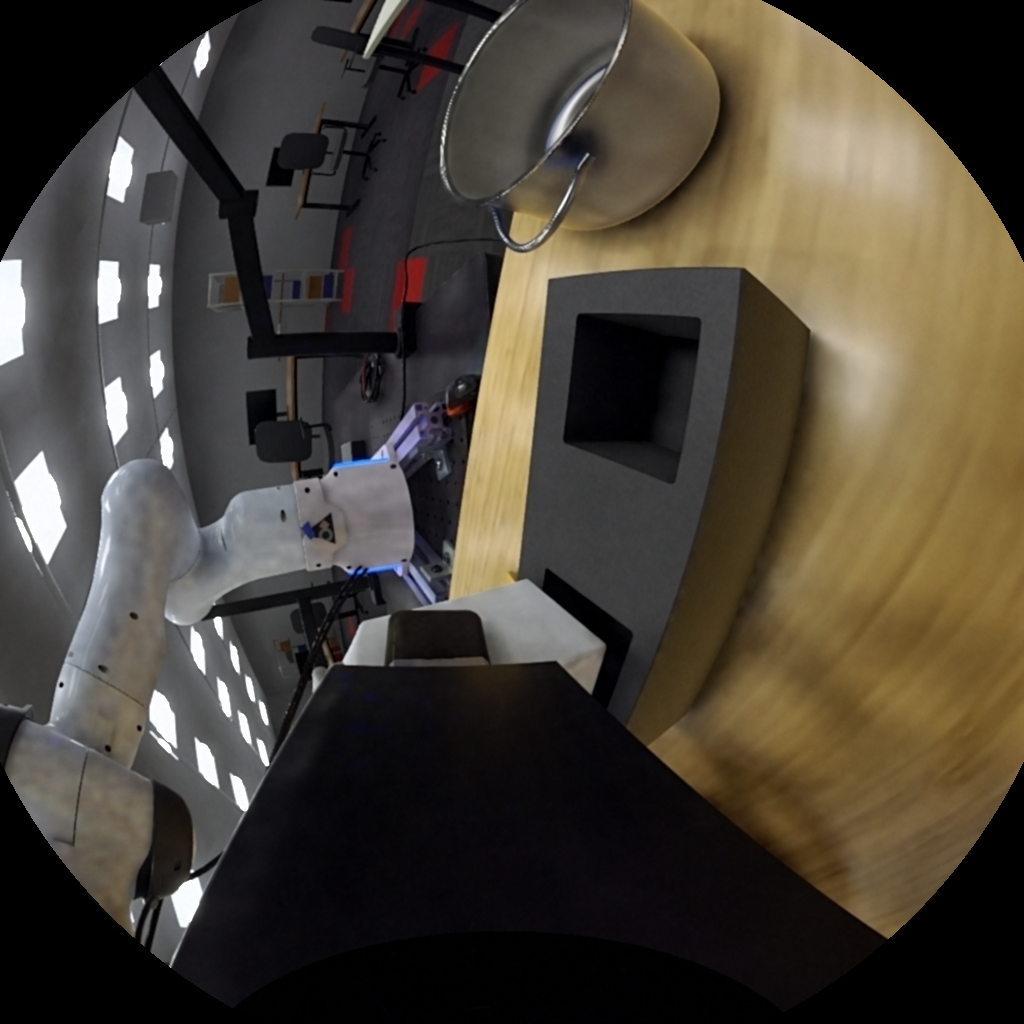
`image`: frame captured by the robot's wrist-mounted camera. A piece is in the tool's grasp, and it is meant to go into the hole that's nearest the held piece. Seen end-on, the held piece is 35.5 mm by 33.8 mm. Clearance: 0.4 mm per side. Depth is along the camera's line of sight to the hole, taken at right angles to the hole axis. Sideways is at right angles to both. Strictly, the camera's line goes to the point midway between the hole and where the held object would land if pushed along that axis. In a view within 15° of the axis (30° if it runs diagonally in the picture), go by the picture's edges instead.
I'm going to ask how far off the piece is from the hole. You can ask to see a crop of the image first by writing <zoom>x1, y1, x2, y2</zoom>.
<zoom>400, 480, 700, 780</zoom>
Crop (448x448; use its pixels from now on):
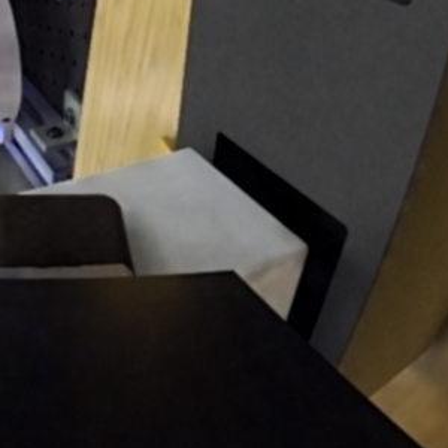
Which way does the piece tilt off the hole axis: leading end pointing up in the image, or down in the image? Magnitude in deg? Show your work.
Leading end at (231, 257)
10 mm back along its center line: (190, 274)
If it were straight, that would be at (190, 274)
The difference has a component of 0.2 px up in the image
At about 5.13 px/mm, that's 0.2 / 5.13 = 0.0 mm
Its rear end leans asin(0.0 / 10) = 0° that way
So: 0 degrees
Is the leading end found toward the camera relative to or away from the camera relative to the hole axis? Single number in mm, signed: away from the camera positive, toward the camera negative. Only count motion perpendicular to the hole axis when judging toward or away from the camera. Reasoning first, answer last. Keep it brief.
Leading end at (231, 257), hole at (261, 245)
Gap along the axis ≈ 4.6 mm
Pushed straight in, it lands at (248, 249)
Its miss has a component of 13.3 px away from the camera
Scale that way ≈ 2.86 px/mm
Offset = 13.3 / 2.86 = 4.7 mm
So: +4.7
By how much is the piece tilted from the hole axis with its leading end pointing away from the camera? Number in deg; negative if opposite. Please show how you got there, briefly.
Leading end at (231, 257)
10 mm back along its center line: (190, 274)
If it were straight, that would be at (190, 274)
The difference has a component of 0.1 px away from the camera
At about 2.49 px/mm, that's 0.1 / 2.49 = 0.0 mm
Its rear end leans asin(0.0 / 10) = 0° that way
So: 0
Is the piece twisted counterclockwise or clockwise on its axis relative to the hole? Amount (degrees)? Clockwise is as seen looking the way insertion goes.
0 degrees
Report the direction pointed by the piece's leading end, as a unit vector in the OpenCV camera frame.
[0.84, -0.14, 0.53]
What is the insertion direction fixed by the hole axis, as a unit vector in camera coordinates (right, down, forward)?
[0.83, -0.14, 0.54]
